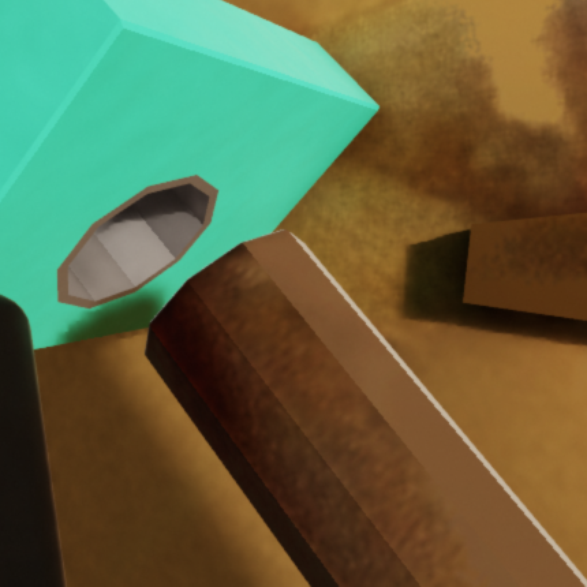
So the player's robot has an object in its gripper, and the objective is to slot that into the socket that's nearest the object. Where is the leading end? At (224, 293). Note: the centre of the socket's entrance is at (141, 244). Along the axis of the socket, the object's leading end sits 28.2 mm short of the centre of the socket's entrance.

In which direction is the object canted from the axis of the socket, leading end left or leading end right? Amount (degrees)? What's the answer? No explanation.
1° right
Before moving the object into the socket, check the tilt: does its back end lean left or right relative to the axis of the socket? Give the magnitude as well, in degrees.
1° left
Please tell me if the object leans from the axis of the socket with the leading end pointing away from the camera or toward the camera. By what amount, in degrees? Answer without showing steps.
1° away
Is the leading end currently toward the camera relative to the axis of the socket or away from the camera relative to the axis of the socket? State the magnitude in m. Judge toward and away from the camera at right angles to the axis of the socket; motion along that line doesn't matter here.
0.021 m toward
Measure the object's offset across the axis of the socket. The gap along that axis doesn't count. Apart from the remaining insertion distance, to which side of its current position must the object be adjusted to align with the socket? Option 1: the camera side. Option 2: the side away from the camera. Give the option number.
2
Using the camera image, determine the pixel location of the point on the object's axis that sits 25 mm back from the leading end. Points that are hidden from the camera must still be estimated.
(306, 398)
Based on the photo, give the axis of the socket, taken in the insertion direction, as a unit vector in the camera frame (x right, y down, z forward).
[-0.64, -0.71, 0.28]
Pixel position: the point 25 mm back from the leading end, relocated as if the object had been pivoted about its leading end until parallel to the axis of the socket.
(308, 396)
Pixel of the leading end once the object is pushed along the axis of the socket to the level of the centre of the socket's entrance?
(138, 188)
